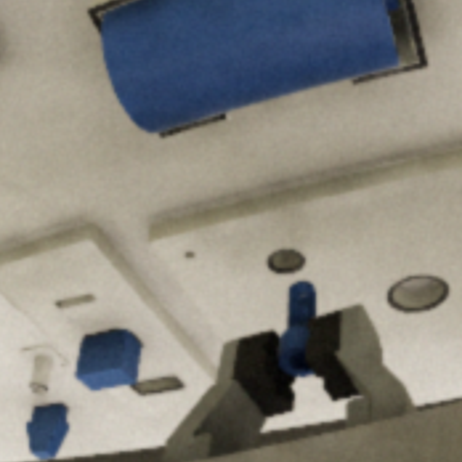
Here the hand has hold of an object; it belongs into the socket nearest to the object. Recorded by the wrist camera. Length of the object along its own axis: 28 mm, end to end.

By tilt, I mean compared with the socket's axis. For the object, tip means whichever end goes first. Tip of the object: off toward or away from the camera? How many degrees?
Away, 10°

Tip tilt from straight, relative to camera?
10° away from the camera.

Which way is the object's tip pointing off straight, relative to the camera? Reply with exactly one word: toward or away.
away

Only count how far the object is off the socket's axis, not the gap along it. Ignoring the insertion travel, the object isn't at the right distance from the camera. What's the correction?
Move it farther from the camera.

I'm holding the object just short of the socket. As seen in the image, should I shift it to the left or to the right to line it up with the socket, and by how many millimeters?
To the left, 5 mm

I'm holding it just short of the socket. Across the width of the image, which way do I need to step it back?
To the left.

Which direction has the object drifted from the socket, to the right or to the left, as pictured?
It has drifted to the right.
